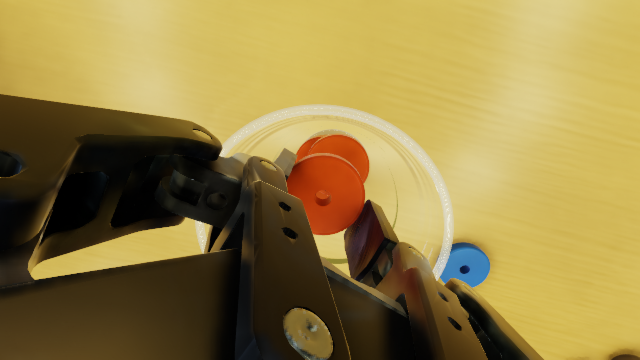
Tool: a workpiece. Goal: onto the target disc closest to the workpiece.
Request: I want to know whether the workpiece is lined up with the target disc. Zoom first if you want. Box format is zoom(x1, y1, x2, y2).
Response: zoom(250, 90, 400, 240)
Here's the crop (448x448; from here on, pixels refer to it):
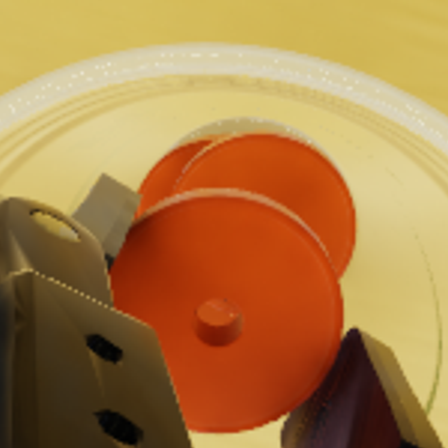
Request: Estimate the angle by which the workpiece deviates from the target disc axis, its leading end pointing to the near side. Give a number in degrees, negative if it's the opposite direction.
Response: -2
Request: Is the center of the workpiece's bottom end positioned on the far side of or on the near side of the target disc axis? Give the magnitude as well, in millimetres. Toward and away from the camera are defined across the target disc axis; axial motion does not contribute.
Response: 3 mm to the far side
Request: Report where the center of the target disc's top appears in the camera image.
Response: (259, 232)
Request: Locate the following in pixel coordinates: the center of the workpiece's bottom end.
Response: (217, 303)
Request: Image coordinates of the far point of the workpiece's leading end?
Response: (202, 411)
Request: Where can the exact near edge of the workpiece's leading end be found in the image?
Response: (234, 187)
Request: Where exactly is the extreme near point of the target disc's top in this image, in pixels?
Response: (274, 137)
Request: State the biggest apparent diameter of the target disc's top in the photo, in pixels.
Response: 191
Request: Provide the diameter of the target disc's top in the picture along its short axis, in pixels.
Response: 182
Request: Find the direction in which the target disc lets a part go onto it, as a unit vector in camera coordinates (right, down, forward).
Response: [0.08, -0.31, 0.95]
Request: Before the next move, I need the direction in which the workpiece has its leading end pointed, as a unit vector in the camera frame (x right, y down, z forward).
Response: [0.00, -0.28, 0.96]
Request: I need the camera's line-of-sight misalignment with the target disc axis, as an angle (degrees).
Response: 15
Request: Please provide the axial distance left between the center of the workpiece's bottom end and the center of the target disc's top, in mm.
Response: 35
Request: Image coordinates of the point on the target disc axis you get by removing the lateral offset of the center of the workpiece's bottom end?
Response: (254, 290)
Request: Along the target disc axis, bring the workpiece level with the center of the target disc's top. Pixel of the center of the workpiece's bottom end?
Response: (230, 243)
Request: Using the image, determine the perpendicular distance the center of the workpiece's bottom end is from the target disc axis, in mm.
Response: 6
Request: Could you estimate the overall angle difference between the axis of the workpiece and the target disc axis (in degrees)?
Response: 5
